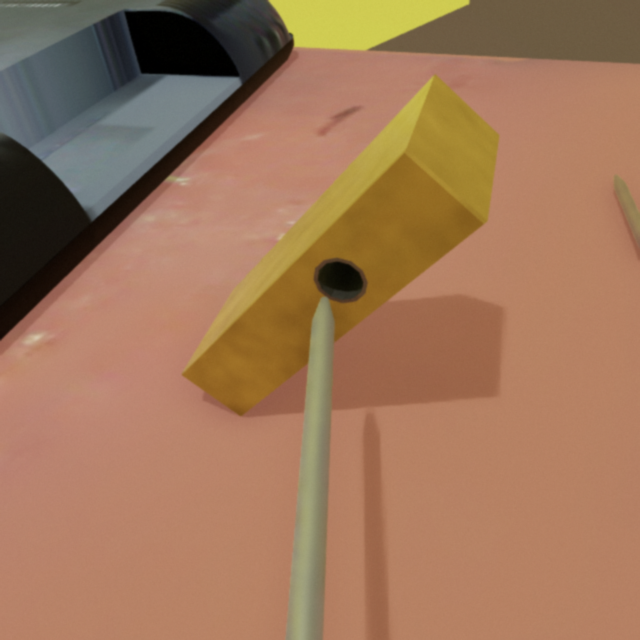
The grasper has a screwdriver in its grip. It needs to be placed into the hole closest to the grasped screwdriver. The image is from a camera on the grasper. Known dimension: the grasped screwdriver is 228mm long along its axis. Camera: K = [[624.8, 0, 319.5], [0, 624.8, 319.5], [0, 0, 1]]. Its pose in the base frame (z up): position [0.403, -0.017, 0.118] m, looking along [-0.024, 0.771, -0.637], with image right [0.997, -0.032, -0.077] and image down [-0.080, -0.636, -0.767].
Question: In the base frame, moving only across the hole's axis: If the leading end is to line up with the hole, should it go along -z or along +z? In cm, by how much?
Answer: 0.1 cm +z
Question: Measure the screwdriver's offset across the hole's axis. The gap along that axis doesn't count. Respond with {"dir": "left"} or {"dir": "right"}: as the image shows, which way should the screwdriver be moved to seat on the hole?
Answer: {"dir": "right"}
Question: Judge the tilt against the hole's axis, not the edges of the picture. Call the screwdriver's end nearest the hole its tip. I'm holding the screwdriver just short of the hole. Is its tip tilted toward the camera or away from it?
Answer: Away from the camera.
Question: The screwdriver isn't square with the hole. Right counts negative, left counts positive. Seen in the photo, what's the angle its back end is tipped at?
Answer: -11°
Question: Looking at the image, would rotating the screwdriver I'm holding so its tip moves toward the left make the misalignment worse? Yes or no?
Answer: Yes
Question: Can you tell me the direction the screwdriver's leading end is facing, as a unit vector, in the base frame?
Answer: [0.07, 1.00, -0.04]
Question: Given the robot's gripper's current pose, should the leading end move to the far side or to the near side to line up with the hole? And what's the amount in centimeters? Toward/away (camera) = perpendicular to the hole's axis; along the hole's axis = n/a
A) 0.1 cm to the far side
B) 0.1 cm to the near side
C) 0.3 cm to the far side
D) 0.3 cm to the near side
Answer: B
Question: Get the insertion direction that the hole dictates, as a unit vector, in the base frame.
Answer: [0.30, 0.95, 0.00]
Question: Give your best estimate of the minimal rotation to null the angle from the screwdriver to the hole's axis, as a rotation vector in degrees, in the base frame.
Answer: [2, -1, -13]
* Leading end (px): (324, 299)
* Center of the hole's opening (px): (340, 281)
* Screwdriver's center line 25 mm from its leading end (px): (318, 392)
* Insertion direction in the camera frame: [0.27, -0.63, 0.73]
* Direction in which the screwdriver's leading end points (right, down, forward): [0.04, -0.61, 0.79]
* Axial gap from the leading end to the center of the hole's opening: 0.6 cm
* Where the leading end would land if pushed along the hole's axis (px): (332, 282)
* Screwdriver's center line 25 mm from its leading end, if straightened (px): (283, 394)
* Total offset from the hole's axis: 0.2 cm
